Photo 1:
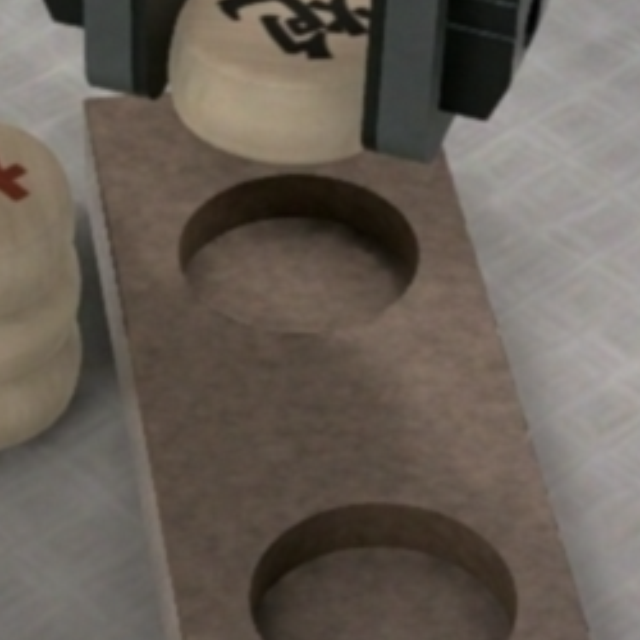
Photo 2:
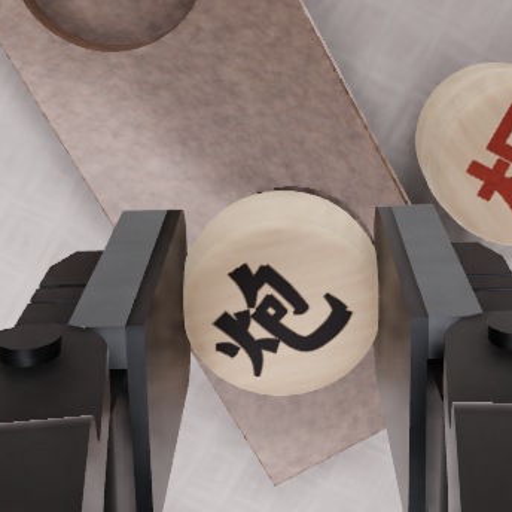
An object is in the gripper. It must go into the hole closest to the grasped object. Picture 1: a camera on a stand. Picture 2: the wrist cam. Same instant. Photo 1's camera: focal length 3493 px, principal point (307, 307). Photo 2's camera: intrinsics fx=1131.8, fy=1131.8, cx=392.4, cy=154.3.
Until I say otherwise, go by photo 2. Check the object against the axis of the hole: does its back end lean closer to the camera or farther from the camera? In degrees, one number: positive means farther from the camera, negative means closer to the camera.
8

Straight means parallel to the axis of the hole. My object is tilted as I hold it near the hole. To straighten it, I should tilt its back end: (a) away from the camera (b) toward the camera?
b

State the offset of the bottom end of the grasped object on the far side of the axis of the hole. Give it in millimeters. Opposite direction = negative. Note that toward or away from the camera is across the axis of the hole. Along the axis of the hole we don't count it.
-10.2

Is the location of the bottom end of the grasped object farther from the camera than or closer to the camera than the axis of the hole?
closer
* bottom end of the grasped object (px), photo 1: (284, 109)
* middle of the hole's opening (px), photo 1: (298, 251)
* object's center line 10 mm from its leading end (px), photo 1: (291, 25)
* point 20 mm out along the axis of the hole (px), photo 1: (301, 110)
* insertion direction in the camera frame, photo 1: [-0.02, 0.74, 0.67]
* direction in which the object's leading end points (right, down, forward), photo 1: [-0.07, 0.82, 0.56]
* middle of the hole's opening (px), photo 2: (290, 271)
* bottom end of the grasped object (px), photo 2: (282, 271)
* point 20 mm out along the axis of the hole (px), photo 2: (293, 322)
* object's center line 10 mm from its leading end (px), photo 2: (283, 312)
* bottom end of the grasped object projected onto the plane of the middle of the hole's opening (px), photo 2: (280, 207)
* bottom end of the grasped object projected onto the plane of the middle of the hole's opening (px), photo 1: (281, 312)

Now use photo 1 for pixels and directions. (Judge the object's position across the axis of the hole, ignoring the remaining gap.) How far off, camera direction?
10.1 mm too close to the camera.

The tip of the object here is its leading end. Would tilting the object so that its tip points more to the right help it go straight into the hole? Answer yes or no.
yes

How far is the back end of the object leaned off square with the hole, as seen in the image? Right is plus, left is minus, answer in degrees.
3°
